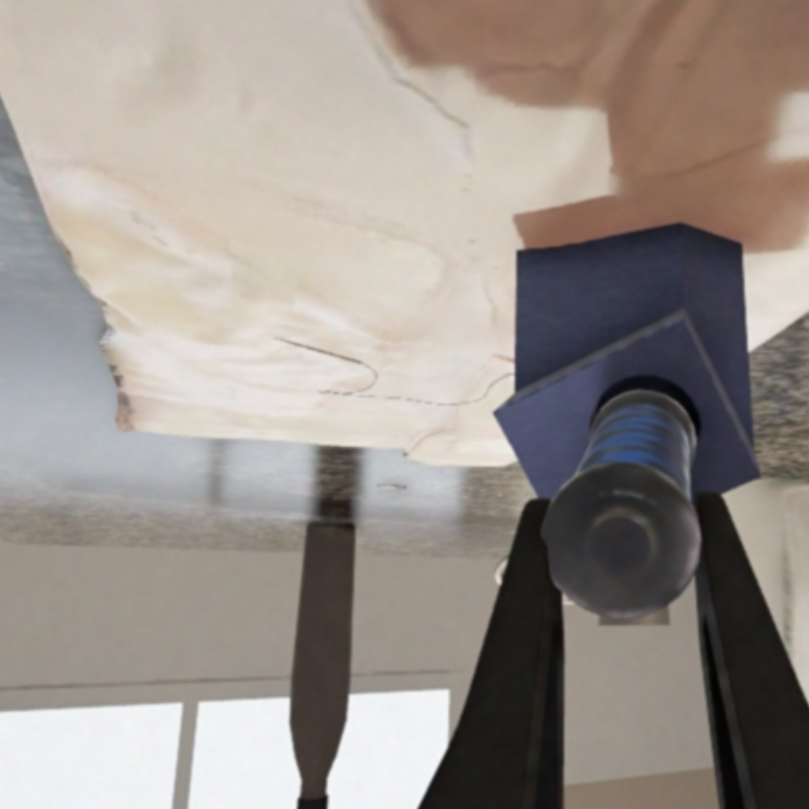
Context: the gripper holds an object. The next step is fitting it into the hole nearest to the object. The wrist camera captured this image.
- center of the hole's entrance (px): (644, 430)
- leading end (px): (642, 440)
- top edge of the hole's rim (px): (645, 374)
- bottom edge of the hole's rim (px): (644, 483)
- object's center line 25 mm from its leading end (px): (635, 475)
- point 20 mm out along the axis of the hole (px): (638, 454)
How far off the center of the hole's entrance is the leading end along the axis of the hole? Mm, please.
Unclear when looking along the axis: roughly 3 to 22 mm. A look from the side would settle it.
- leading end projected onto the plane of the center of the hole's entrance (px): (648, 420)
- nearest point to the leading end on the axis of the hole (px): (639, 450)
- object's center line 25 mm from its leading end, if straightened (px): (633, 478)
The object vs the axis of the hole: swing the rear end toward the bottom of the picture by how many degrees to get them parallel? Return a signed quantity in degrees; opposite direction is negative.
1
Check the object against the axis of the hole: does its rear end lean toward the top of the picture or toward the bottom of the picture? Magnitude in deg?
up, 1 deg
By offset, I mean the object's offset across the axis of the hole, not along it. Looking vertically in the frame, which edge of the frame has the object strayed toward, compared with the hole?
The top edge
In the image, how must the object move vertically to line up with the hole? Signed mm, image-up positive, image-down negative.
-2 mm
